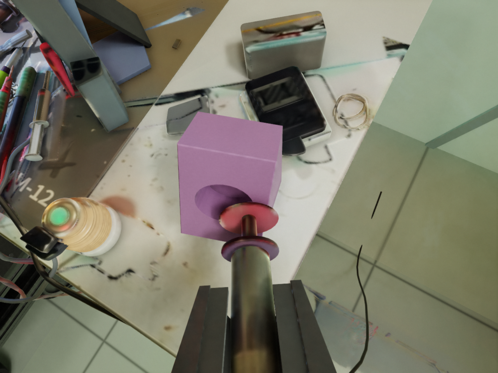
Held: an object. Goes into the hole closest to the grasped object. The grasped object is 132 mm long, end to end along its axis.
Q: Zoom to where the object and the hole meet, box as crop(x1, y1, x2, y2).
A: crop(90, 113, 350, 373)
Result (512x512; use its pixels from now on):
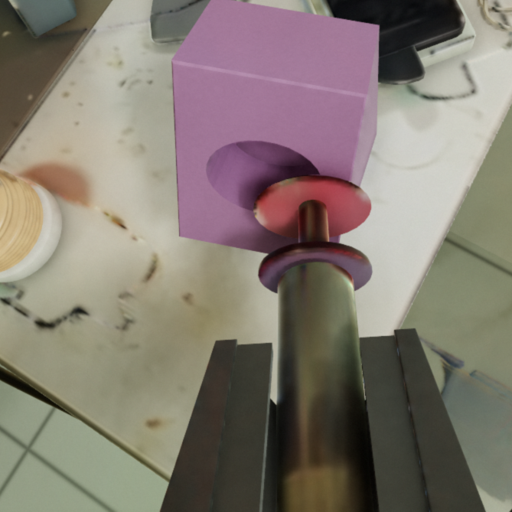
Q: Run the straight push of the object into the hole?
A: Not yet. Tilt the object's rear end 12 degrees left, pivoting on its leading end. Move the object 15.5 mm left and 1.2 mm toward the camera. Then push it straight in.
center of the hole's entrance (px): (263, 179)
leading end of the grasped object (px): (312, 203)
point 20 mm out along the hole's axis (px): (247, 227)
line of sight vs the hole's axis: 43 degrees
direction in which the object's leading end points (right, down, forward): [-0.03, -0.67, 0.74]
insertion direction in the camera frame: [0.16, -0.61, 0.78]
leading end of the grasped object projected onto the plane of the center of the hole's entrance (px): (313, 196)
